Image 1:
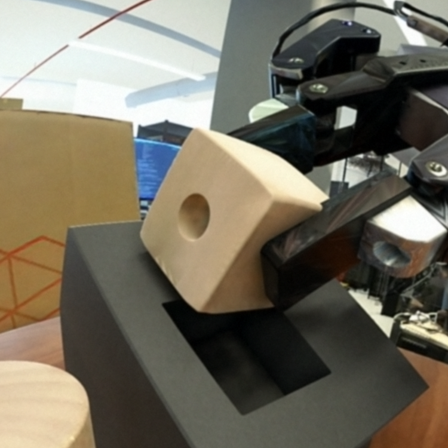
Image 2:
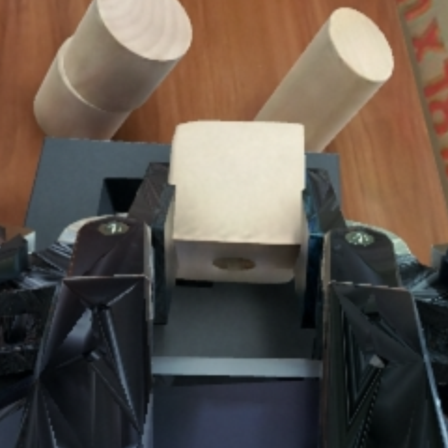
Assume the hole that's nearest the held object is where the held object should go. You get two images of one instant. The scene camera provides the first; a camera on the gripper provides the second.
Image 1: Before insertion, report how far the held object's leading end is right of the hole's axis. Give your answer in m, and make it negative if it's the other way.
-0.0163

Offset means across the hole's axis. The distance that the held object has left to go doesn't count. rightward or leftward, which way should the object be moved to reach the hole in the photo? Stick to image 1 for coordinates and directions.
rightward
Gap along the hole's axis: 0.0027 m

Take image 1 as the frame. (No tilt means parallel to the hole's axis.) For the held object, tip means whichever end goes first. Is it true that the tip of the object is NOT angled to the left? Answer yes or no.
no
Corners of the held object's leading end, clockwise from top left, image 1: [136, 236], [221, 240], [279, 308], [194, 319]
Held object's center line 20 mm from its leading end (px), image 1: [250, 206]
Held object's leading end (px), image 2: [235, 228]

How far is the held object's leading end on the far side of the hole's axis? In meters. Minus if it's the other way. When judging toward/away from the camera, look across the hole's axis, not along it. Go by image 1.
+0.0123

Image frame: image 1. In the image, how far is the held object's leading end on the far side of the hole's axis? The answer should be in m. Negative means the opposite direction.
+0.0123

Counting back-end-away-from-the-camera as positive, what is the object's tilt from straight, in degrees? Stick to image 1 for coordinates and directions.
5.7 degrees

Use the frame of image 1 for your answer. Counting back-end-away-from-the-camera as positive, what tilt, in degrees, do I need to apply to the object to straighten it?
-5.7 degrees

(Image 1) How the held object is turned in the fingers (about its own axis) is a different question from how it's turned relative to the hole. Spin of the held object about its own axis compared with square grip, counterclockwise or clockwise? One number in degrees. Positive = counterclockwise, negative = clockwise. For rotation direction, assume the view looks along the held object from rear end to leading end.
-0.6
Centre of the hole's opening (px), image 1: [251, 339]
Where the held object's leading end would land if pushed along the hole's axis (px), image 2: [234, 233]
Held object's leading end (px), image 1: [209, 272]
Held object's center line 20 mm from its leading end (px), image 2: [236, 196]
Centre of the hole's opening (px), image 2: [156, 228]
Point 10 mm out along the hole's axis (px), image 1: [270, 309]
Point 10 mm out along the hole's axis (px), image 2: [152, 209]
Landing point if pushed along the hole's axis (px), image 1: [206, 280]
